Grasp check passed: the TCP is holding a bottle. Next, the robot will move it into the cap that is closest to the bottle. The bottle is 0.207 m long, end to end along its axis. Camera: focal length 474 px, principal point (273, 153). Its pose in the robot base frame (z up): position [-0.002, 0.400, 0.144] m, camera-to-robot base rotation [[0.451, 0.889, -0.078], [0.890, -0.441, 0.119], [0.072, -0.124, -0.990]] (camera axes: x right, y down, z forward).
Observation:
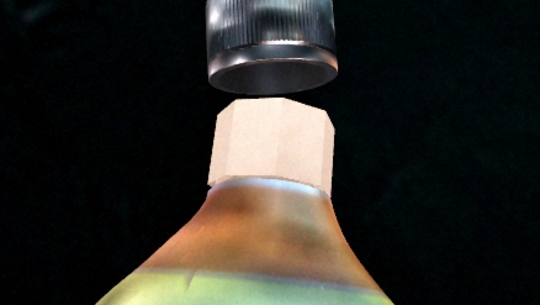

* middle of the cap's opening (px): (273, 78)
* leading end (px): (276, 121)
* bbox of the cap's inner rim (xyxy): [218, 62, 328, 91]
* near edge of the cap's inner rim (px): (272, 61)
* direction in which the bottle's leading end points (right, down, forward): [0.10, -0.95, 0.30]
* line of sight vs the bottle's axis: 69°
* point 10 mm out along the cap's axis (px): (275, 119)
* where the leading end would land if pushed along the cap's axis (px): (273, 65)
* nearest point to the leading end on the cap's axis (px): (276, 129)
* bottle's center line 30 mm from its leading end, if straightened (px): (285, 264)
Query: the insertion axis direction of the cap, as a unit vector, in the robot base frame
[-0.92, 0.40, 0.01]
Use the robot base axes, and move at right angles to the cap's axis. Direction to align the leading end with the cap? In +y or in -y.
+y
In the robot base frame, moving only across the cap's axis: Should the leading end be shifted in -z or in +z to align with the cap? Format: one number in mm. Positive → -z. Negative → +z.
10.8
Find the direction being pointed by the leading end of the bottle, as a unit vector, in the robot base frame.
[-0.82, 0.54, -0.18]
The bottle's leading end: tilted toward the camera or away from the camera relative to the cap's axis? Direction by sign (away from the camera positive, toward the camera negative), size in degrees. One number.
12
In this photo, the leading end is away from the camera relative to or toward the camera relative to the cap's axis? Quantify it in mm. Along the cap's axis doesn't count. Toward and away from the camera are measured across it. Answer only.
toward, 10.9 mm
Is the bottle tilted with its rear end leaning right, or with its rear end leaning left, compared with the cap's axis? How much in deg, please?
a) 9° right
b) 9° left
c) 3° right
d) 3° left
b
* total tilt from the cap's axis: 15°
